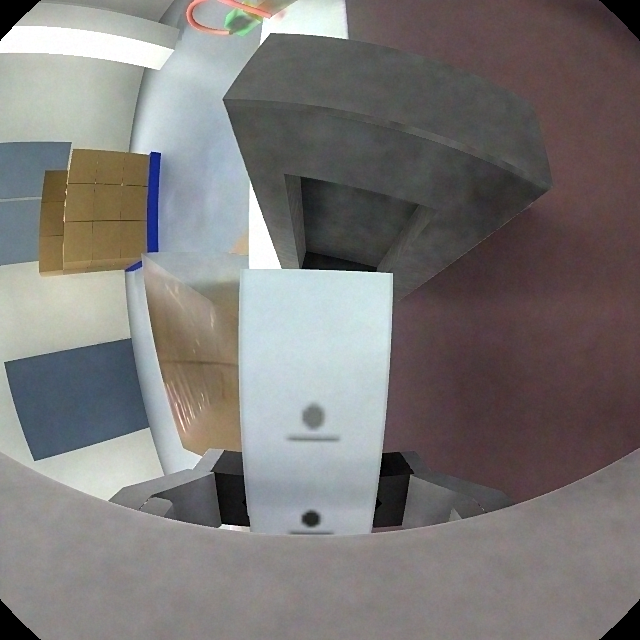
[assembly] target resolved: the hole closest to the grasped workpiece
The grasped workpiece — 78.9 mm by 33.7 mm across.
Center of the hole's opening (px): (345, 251)
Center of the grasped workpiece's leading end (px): (314, 284)
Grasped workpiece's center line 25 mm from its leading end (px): (312, 355)
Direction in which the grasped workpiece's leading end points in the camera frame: [0.03, -1.00, -0.04]
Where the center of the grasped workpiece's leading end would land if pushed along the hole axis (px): (323, 249)
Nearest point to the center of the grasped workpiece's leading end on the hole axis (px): (337, 287)
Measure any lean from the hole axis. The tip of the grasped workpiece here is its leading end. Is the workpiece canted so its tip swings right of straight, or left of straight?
Left
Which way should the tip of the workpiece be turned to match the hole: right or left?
Right
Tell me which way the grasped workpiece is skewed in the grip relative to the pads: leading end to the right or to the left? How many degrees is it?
1° right
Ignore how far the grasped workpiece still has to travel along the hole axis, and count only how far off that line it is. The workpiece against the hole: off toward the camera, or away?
away
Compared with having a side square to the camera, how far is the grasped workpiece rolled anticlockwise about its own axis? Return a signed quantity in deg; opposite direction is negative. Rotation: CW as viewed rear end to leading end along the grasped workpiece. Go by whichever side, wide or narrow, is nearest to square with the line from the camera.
-1
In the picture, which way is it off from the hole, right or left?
left
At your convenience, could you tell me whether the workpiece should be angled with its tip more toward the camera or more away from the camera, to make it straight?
Away
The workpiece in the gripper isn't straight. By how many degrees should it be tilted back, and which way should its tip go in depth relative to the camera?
10°, tip away from the camera
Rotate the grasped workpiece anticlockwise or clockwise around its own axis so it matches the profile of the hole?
Anticlockwise
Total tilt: 15°
